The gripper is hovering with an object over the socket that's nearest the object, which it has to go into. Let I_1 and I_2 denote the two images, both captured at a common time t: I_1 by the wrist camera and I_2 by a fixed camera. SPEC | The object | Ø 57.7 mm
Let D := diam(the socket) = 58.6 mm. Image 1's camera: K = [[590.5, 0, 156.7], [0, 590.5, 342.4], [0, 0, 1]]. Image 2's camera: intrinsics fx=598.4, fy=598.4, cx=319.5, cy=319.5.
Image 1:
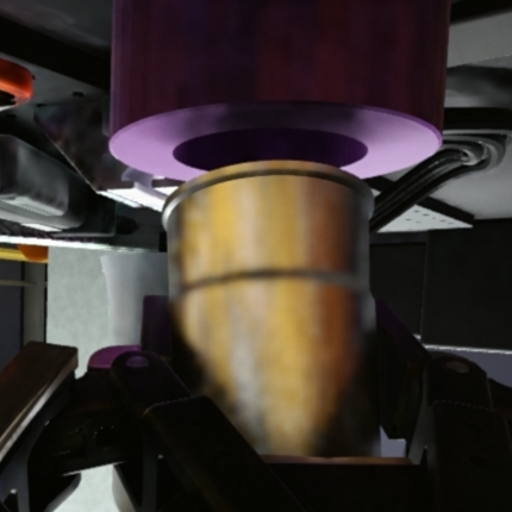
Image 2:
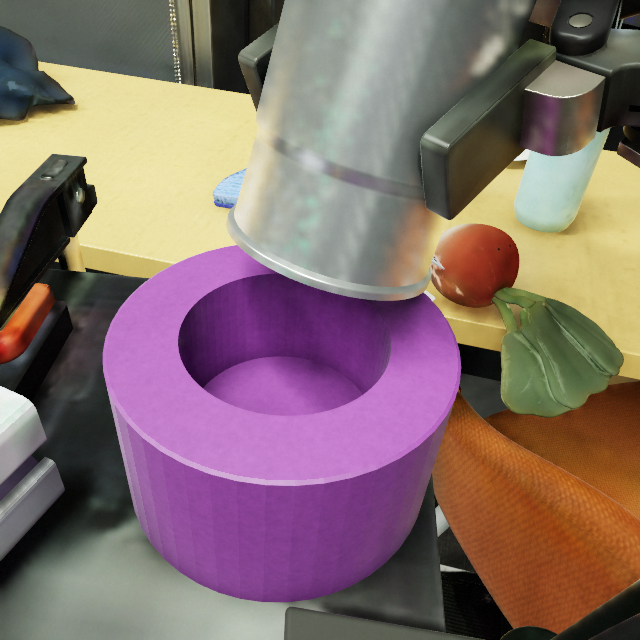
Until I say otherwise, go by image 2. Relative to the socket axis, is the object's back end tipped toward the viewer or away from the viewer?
Away
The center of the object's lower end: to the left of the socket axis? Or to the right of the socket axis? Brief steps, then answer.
Leading end at (329, 247), socket at (286, 335)
Gap along the axis ≈ 20.3 mm
Pushed straight in, it lands at (324, 304)
Its miss has a component of 35.6 px to the right
Scale that way ≈ 3.48 px/mm
Offset = 35.6 / 3.48 = 10.2 mm
So: Right
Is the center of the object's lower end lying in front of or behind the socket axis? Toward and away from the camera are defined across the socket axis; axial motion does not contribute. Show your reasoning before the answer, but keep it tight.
Image 2: leading end at (329, 247), socket at (286, 335)
Image 1: leading end at (264, 213), socket at (267, 155)
Let g be the gap along the axis, d the offset away from image 2's camera, and s the offset to the right in image 2
s ≈ 10.2 mm
In image 2 it looks 24.8 mm out along the axis: 0.75 g + 0.66 d - 0.03 s = 24.8
In image 1 it looks 15.4 mm out along the axis: 0.97 g - 0.19 d - 0.13 s = 15.4
Solving: g = 20.2 mm, d = 15.1 mm
So: Behind
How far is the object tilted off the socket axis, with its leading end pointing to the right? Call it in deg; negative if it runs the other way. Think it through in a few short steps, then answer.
Leading end at (329, 247)
50 mm back along its center line: (390, 57)
If it were straight, that would be at (348, 57)
The difference has a component of 45.3 px to the right
At about 4.34 px/mm, that's 45.3 / 4.34 = 10.4 mm
Its back end leans asin(10.4 / 50) = 12° that way, so its leading end points to the left
So: -12
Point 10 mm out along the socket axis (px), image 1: (265, 188)
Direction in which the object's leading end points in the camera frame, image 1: [0.02, -0.98, 0.22]
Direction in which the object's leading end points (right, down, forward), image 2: [-0.28, 0.84, 0.46]
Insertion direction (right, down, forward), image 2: [-0.07, 0.77, 0.64]
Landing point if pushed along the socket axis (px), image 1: (267, 139)
